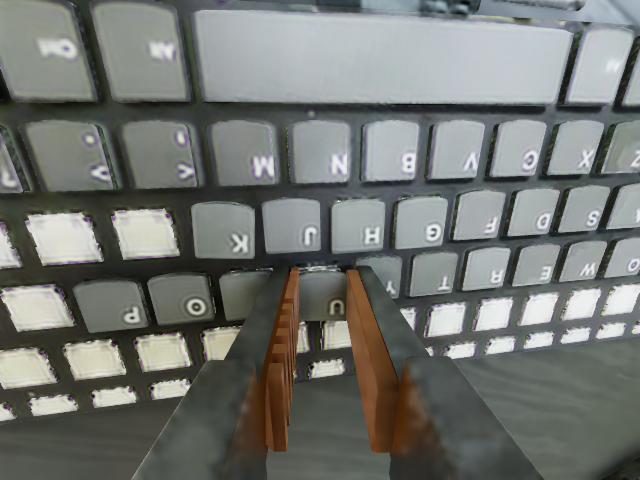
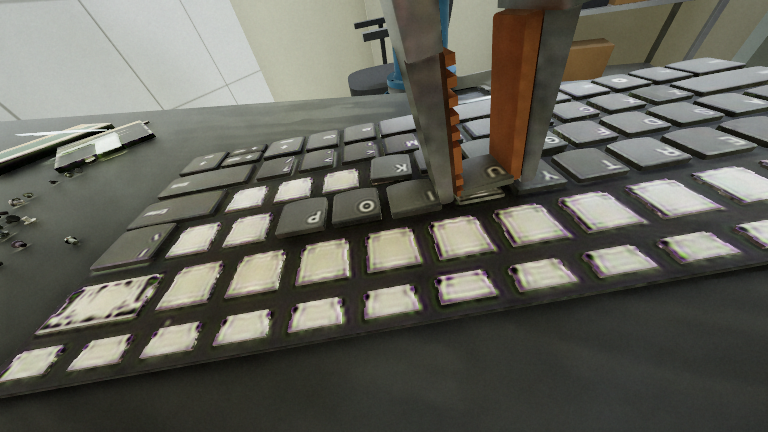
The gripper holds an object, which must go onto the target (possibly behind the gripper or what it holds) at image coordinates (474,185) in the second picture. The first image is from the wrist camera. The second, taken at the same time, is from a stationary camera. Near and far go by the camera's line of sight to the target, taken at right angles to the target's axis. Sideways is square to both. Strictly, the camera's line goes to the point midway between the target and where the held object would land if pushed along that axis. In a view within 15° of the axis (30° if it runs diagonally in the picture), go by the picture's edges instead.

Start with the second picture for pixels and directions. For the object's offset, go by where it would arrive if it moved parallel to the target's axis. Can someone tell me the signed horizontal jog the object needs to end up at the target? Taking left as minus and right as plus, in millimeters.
-0.6 mm
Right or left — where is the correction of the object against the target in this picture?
Left
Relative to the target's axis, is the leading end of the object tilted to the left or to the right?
Right
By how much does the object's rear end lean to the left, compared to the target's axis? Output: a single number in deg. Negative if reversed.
+7
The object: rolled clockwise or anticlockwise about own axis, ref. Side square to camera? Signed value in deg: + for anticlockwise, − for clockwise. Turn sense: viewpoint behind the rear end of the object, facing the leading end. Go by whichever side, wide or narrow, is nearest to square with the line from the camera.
+19
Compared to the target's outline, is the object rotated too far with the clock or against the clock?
with
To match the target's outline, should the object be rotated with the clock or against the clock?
against
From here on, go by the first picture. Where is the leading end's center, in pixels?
(322, 294)
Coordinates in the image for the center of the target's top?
(318, 288)
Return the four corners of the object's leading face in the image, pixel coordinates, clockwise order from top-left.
(296, 270), (350, 270), (347, 317), (296, 316)
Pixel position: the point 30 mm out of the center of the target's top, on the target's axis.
(340, 365)
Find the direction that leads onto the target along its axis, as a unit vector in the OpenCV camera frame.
[-0.14, -0.31, 0.94]
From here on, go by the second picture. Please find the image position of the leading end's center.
(477, 175)
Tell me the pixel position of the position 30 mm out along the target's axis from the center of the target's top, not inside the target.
(488, 83)
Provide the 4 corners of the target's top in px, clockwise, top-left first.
(446, 177), (486, 170), (505, 193), (460, 202)
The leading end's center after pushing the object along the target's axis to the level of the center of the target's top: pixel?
(476, 185)
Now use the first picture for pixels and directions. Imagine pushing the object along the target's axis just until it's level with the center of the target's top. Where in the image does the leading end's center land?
(320, 288)
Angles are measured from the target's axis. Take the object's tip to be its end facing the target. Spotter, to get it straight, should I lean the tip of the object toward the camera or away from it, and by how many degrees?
Toward the camera, 3°
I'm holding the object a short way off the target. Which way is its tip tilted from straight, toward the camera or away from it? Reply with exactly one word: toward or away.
away
